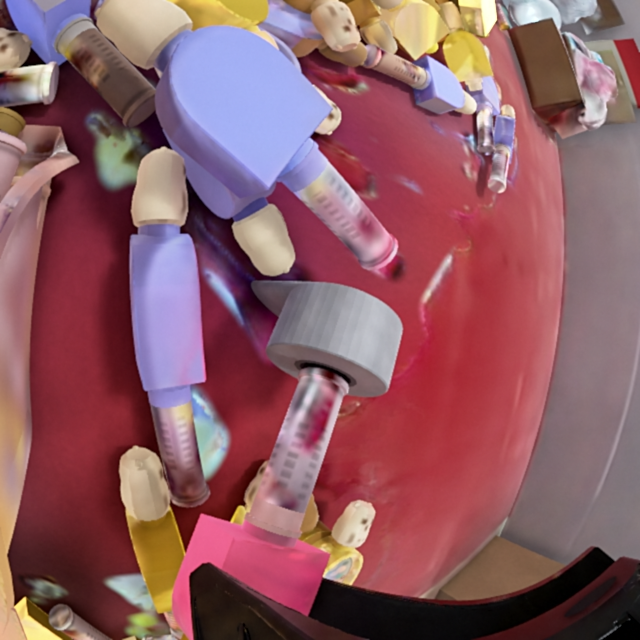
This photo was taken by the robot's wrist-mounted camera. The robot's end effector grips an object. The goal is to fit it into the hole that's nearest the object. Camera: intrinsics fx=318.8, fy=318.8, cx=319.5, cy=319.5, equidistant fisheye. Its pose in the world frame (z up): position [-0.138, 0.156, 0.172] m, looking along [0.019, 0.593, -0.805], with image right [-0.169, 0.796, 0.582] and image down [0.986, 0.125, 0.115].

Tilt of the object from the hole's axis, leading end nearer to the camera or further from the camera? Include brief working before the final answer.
If it were straight, the object would be seen about 75° from end-on
It's seen about 69° from end-on
Its back end leans 75 - 69 = 6° nearer to the camera, so its leading end points further from the camera
So: further

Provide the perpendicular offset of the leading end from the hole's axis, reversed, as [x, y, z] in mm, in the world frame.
[-0.2, -0.4, 0.0]

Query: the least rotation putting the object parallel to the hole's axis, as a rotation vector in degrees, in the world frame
[1, 4, 4]

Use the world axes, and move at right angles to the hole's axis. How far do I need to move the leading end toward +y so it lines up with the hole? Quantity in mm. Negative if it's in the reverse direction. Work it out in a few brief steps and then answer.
Move to the right ≈ -0.3 mm, along [0.15, 0.75, 0.64]
Move further from the camera ≈ -0.3 mm, along [0.44, 0.53, -0.72]
y: -0.3 × 0.75 + -0.3 × 0.53 = -0.4 mm
So: -0.4

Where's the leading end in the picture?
[324, 378]

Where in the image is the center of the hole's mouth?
[325, 374]

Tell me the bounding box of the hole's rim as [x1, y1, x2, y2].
[299, 362, 351, 384]

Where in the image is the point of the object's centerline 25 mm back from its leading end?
[306, 431]

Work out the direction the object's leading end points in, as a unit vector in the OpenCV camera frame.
[0.30, -0.81, 0.51]

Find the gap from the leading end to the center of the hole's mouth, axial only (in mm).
2.1

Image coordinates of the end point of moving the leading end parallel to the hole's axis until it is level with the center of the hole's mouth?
[325, 374]

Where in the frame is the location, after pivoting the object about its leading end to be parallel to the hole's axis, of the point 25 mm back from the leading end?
[306, 431]
